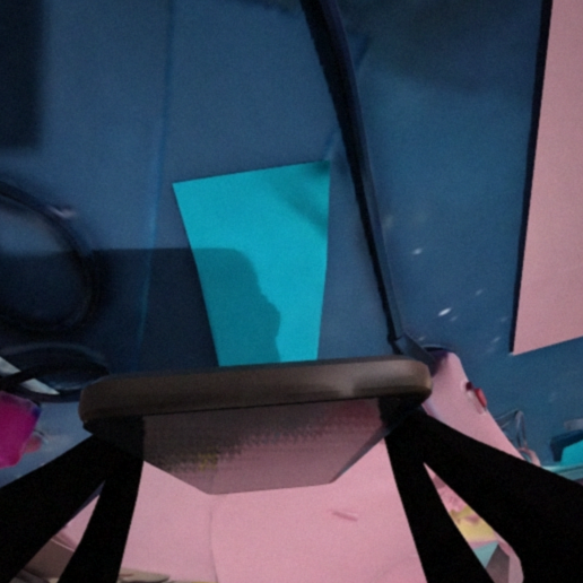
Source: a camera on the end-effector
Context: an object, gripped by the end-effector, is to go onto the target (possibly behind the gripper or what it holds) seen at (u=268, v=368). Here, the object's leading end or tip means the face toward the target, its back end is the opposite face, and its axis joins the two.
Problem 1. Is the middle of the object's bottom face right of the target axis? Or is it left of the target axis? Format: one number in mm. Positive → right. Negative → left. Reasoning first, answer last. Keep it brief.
Leading end at [267, 446], target at [268, 368]
Gap along the axis ≈ 49.9 mm
Pushed straight on, it lands at [262, 357]
Its miss has a component of 5.0 px left
Scale that way ≈ 1.91 px/mm
Offset = 5.0 / 1.91 = 2.6 mm
Answer: -2.6
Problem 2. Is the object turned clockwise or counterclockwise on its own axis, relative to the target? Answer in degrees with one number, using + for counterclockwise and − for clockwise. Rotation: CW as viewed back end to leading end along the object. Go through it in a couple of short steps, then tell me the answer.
Across its leading end, its midline runs from [174, 454] to [357, 438]
Matched to the target, that would run from [174, 454] to [357, 437]
So it's rolled about 1° clockwise
Answer: -1
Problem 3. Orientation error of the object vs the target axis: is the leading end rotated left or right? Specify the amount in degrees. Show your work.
Leading end at [267, 446]
10 mm back along its center line: [268, 471]
If it were straight, that would be at [268, 469]
The difference has a component of 0.3 px right
At about 2.51 px/mm, that's 0.3 / 2.51 = 0.1 mm
Its back end leans asin(0.1 / 10) = 1° that way, so its leading end points left
Answer: 1 deg left
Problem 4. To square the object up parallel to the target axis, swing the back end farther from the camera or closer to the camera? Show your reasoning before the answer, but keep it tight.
Leading end at [267, 446]
10 mm back along its center line: [268, 471]
If it were straight, that would be at [268, 469]
The difference has a component of 3.3 px farther from the camera
At about 1.14 px/mm, that's 3.3 / 1.14 = 2.9 mm
Its back end leans asin(2.9 / 10) = 17° that way, so its leading end points closer to the camera
Answer: Closer
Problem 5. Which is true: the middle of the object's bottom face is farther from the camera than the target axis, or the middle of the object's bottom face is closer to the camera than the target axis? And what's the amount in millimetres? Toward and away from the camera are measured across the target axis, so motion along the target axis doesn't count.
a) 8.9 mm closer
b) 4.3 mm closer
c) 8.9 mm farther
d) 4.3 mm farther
a
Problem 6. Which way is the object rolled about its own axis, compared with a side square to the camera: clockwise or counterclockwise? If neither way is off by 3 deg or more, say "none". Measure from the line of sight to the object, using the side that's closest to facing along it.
none
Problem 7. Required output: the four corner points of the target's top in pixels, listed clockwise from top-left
[170, 173], [334, 164], [312, 456], [237, 462]
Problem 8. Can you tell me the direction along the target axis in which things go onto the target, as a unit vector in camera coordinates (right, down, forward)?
[-0.08, -0.69, 0.72]
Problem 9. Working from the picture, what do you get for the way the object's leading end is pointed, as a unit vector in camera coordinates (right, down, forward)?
[-0.09, -0.87, 0.48]
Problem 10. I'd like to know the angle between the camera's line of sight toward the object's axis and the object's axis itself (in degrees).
78
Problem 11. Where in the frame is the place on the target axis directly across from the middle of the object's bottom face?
[274, 455]
